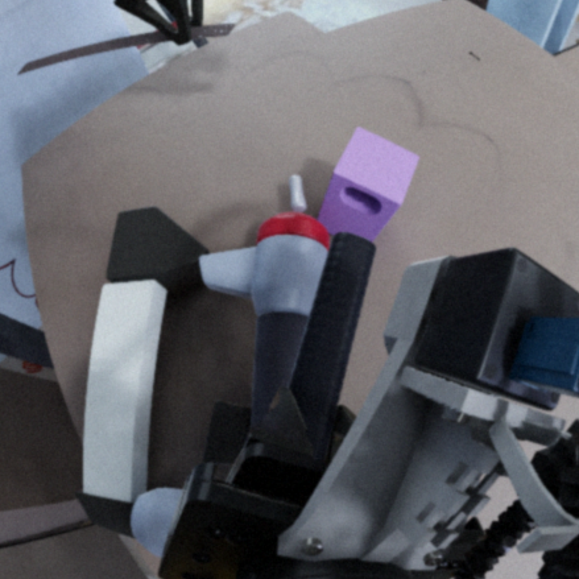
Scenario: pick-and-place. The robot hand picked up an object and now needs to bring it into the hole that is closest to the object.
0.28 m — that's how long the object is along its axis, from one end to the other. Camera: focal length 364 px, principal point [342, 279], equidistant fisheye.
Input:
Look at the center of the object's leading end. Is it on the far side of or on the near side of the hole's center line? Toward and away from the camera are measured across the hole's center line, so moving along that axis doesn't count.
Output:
Near side
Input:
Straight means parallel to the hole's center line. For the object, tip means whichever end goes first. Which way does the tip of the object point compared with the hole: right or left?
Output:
Left
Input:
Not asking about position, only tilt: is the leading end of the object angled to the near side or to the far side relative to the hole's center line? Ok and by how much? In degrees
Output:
10.5° to the far side
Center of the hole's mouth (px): [360, 201]
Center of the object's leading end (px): [354, 243]
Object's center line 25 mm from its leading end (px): [345, 275]
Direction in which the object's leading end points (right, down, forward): [0.23, -0.84, 0.49]
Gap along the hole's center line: 37 mm
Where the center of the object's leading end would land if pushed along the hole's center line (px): [372, 199]
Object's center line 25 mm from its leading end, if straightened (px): [339, 276]
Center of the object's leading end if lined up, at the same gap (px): [341, 244]
